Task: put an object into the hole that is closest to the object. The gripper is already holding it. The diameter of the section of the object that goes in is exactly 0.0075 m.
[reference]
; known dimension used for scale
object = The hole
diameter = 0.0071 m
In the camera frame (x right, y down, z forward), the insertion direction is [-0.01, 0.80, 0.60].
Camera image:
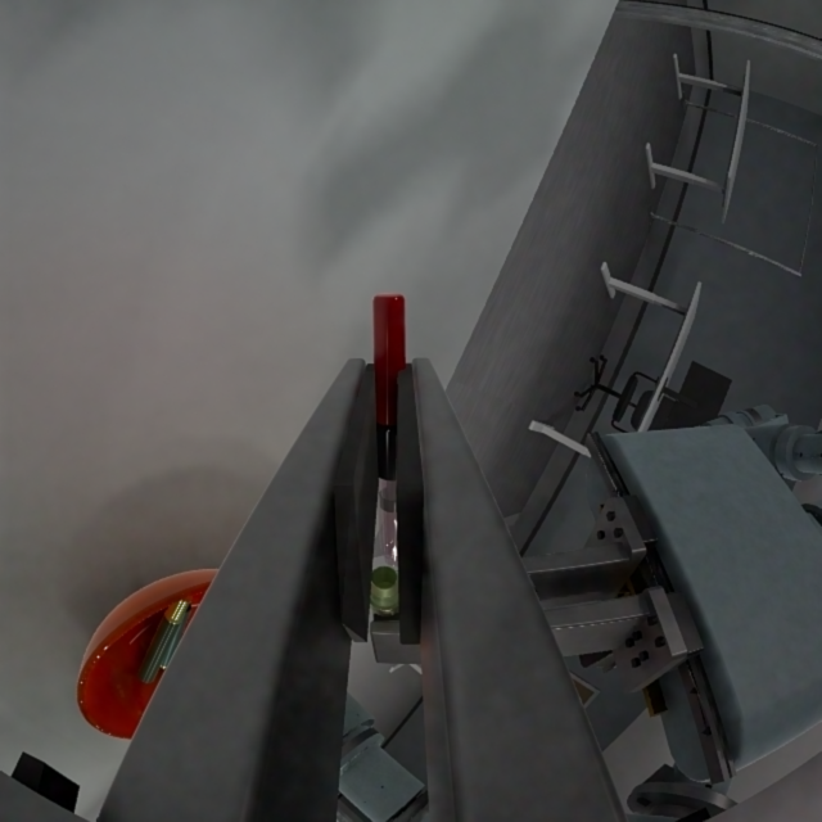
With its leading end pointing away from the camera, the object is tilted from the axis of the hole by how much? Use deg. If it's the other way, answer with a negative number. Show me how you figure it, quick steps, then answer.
Leading end at (394, 559)
50 mm back along its center line: (390, 392)
If it were straight, that would be at (390, 417)
The difference has a component of 29.2 px farther from the camera
At about 2.89 px/mm, that's 29.2 / 2.89 = 10.1 mm
Its back end leans asin(10.1 / 50) = 12° that way, so its leading end points closer to the camera
Answer: -12
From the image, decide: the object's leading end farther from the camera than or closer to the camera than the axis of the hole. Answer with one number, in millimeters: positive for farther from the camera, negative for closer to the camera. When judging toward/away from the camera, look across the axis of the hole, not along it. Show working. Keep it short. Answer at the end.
Leading end at (394, 559), hole at (383, 577)
Gap along the axis ≈ 3.3 mm
Pushed straight in, it lands at (394, 565)
Its miss has a component of 11.4 px farther from the camera
Scale that way ≈ 2.98 px/mm
Offset = 11.4 / 2.98 = 3.8 mm
Answer: 3.8
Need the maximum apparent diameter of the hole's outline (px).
26 px
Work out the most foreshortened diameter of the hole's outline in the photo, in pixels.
22 px
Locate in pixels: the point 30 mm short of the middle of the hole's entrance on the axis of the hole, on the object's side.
(379, 510)
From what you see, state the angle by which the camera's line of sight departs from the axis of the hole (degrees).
30°
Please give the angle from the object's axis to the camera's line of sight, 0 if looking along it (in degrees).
44°
